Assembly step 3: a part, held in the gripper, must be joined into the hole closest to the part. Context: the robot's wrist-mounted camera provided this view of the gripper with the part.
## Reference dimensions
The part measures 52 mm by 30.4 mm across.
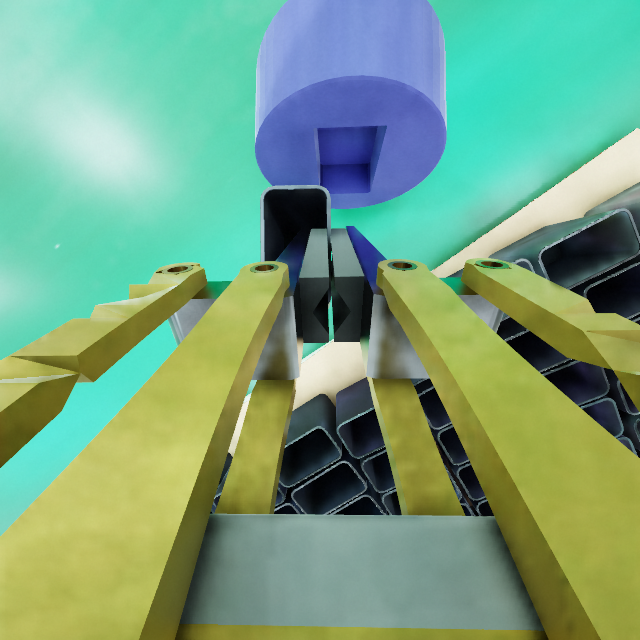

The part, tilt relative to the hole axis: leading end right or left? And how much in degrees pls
left, 1°
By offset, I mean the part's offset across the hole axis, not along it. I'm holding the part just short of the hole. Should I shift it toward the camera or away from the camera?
I should shift it away from the camera.
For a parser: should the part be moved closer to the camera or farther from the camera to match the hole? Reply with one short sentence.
It should be moved farther from the camera.
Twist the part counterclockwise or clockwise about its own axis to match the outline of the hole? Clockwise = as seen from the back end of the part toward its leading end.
counterclockwise
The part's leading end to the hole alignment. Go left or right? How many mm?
right, 25 mm
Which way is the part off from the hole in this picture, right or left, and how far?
Left, 25 mm
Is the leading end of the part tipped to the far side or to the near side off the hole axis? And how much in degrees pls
near side, 2°
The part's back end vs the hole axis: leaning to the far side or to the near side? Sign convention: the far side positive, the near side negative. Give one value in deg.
2
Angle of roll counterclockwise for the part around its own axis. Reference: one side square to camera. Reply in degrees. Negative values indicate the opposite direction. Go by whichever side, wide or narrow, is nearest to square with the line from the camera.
5
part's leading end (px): (301, 211)
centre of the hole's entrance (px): (347, 166)
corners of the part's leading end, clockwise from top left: (264, 185), (325, 184), (325, 229), (284, 230)
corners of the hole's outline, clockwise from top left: (313, 128), (387, 125), (370, 192), (320, 194)
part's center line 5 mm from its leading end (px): (301, 221)
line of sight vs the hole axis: 56°
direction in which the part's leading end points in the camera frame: [-0.01, -1.00, 0.02]
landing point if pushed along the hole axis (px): (301, 162)
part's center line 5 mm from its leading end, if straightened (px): (300, 221)
